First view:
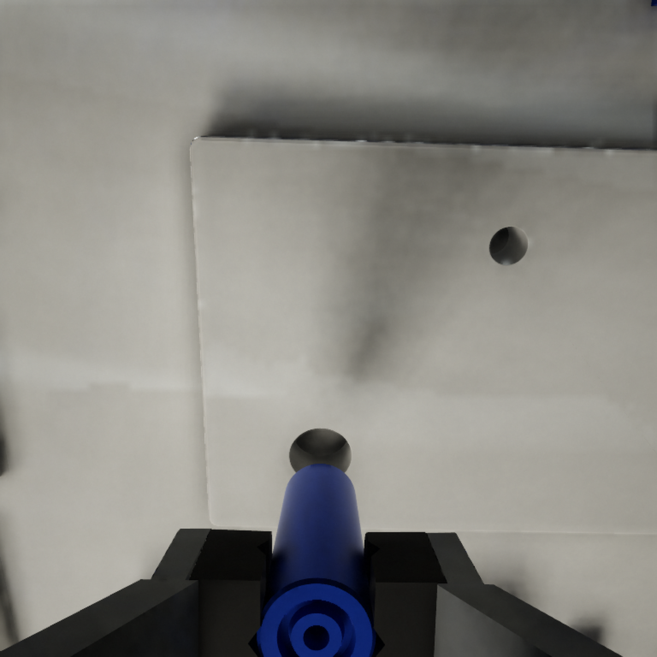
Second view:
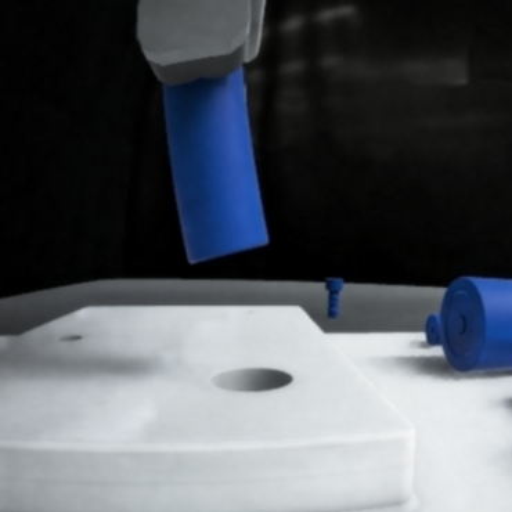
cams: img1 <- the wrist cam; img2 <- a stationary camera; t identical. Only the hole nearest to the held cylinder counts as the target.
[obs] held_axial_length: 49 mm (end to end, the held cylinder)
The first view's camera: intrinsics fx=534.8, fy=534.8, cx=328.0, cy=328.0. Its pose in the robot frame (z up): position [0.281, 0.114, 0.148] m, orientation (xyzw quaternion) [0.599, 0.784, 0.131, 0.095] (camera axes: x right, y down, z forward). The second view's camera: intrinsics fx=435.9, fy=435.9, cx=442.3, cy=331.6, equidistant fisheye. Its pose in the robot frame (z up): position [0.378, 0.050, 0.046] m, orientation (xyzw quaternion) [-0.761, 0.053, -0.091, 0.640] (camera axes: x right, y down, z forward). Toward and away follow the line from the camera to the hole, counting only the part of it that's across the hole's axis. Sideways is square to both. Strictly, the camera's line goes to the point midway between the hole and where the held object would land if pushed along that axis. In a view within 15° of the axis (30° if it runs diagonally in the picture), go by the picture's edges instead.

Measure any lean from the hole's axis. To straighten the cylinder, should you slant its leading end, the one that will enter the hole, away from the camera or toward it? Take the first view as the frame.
toward
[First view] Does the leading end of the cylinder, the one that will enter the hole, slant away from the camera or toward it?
away
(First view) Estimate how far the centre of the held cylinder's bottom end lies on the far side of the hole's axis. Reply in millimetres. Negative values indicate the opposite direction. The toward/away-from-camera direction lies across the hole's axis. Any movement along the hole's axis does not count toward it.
-4.5
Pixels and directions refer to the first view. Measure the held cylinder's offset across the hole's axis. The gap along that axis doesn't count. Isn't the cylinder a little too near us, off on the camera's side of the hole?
Yes
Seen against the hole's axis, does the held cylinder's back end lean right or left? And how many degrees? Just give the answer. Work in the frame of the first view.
0°
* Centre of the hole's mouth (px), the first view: (320, 456)
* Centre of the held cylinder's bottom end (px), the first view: (320, 497)
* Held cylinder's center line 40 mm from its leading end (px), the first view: (317, 598)
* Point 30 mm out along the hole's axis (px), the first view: (319, 531)
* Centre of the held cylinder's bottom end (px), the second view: (229, 253)
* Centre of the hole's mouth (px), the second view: (251, 378)
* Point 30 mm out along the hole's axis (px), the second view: (253, 225)
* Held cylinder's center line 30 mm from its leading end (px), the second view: (205, 104)
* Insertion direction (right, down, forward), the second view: [-0.07, 0.98, 0.17]
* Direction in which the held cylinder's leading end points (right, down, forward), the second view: [0.16, 0.95, 0.28]
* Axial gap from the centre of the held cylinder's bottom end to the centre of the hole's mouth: 24.4 mm
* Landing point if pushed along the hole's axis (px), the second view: (229, 378)
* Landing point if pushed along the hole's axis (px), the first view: (320, 441)
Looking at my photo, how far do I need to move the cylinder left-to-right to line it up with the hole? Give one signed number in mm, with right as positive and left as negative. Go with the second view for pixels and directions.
+4.5 mm
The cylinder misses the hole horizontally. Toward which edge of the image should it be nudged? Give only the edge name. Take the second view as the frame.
right
